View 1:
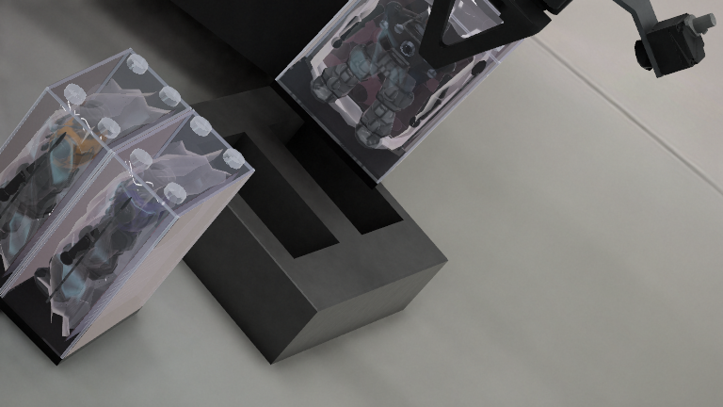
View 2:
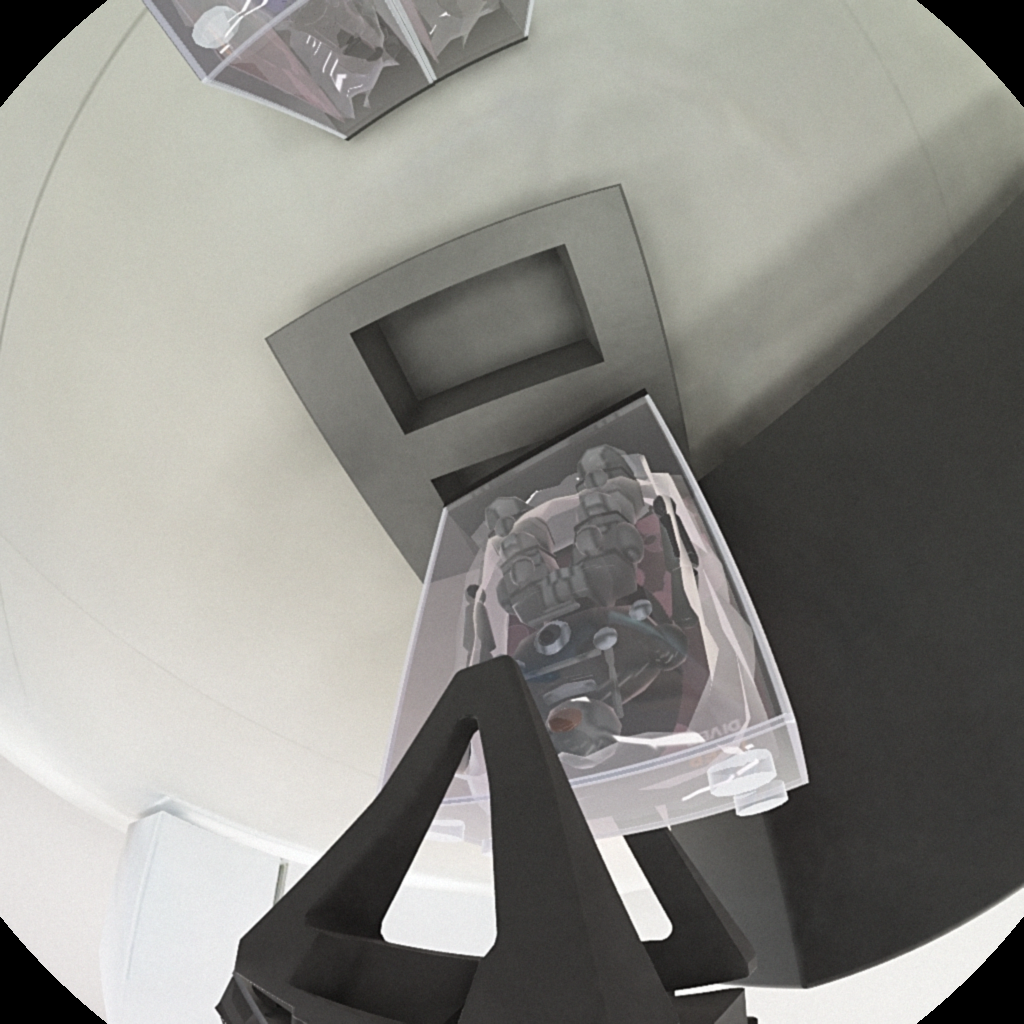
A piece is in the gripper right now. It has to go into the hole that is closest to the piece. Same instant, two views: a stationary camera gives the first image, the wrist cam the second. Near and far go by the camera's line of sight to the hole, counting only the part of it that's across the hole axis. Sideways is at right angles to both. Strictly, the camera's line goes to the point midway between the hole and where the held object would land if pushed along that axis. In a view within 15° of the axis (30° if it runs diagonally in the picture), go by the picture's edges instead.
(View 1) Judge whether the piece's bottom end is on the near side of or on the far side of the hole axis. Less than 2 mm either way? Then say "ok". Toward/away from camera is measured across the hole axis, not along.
near side

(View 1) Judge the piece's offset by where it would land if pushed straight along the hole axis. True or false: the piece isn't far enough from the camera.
True

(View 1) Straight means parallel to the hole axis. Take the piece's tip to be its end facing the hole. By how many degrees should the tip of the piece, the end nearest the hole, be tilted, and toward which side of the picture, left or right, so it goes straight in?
4° to the right

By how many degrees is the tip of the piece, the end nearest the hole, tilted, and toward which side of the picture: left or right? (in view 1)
4° to the left

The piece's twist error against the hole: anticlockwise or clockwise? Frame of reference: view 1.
The twist error is anticlockwise.

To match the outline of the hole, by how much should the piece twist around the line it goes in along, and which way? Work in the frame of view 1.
Clockwise, 13°.

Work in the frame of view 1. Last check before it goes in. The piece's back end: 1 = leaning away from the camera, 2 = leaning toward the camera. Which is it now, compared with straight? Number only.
2

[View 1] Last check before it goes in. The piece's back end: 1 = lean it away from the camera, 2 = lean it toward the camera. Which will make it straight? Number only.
1
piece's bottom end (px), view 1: [335, 124]
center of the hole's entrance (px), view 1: [336, 173]
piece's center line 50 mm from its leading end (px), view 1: [388, 70]
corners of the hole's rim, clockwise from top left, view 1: [267, 125], [311, 114], [403, 220], [361, 234]
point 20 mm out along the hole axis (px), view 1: [355, 150]
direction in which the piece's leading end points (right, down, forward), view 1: [-0.61, 0.60, 0.51]
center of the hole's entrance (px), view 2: [540, 491]
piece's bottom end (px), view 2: [571, 492]
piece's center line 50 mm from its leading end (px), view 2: [581, 590]
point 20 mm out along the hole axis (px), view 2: [544, 518]
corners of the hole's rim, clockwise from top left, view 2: [430, 479], [620, 413], [643, 502], [474, 555]
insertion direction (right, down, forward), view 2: [-0.03, -0.59, 0.80]
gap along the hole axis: 30.3 mm
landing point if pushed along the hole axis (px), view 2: [561, 452]
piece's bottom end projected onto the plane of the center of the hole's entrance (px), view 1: [306, 159]
